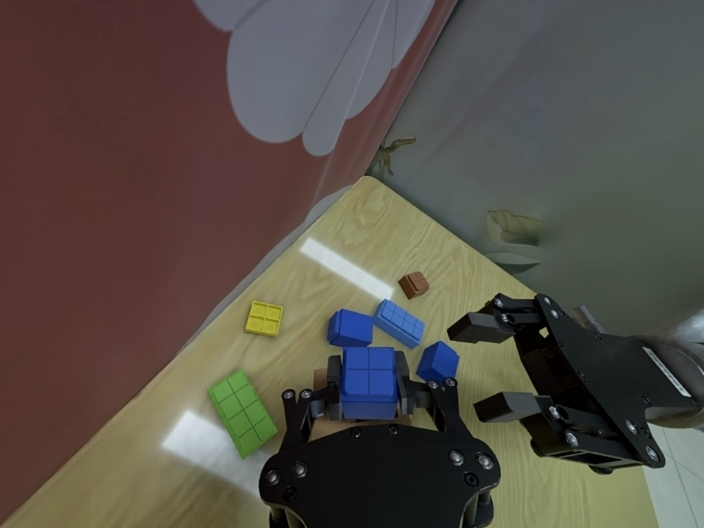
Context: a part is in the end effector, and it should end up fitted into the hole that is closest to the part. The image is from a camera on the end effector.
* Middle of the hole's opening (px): (371, 395)
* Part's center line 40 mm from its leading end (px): (368, 371)
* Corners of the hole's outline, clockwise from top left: (347, 376), (390, 370), (398, 417), (349, 423)
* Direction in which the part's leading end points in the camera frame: [0.05, 0.66, 0.75]
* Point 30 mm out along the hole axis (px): (364, 376)
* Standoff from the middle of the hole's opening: 14 mm
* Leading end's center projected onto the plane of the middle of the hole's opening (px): (371, 401)
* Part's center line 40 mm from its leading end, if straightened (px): (358, 364)
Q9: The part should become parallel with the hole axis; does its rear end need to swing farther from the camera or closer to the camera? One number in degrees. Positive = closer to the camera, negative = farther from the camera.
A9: -9
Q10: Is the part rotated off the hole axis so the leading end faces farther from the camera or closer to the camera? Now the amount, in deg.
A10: Farther, 9°
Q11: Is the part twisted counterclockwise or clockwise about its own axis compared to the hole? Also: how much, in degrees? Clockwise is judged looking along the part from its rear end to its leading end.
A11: Clockwise, 6°
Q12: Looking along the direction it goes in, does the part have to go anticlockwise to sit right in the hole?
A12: Yes
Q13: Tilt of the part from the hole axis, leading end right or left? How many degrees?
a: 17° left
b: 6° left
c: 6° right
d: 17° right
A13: b
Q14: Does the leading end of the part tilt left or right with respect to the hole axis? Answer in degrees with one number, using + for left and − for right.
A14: 6
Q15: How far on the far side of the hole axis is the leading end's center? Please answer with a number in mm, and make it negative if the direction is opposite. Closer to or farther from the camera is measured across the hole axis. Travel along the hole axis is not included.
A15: -4
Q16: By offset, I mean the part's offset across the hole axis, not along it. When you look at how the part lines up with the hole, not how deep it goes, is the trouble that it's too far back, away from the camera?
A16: No
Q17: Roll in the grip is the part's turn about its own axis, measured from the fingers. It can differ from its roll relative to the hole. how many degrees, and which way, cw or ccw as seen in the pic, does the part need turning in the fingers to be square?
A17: 5° ccw
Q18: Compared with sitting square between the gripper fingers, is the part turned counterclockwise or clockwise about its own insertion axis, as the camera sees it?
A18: Clockwise
